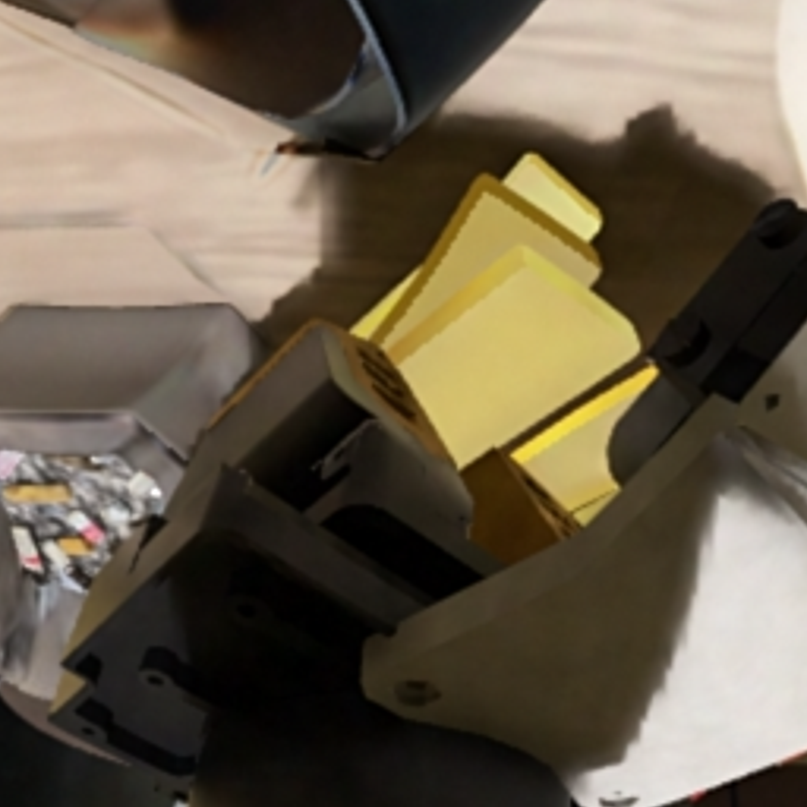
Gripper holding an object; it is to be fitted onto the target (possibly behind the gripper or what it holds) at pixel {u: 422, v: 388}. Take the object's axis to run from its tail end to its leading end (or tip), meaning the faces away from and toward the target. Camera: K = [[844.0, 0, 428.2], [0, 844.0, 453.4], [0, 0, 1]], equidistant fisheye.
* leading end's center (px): [421, 401]
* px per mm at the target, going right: 4.4

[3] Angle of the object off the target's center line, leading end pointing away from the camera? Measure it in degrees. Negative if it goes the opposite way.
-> -1
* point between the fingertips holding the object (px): [418, 401]
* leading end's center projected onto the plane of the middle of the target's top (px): [421, 398]
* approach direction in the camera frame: [0.10, -0.66, 0.75]
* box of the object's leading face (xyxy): [248, 227, 630, 529]

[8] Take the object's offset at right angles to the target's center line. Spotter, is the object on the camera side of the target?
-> No
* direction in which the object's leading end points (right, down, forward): [0.11, -0.67, 0.74]
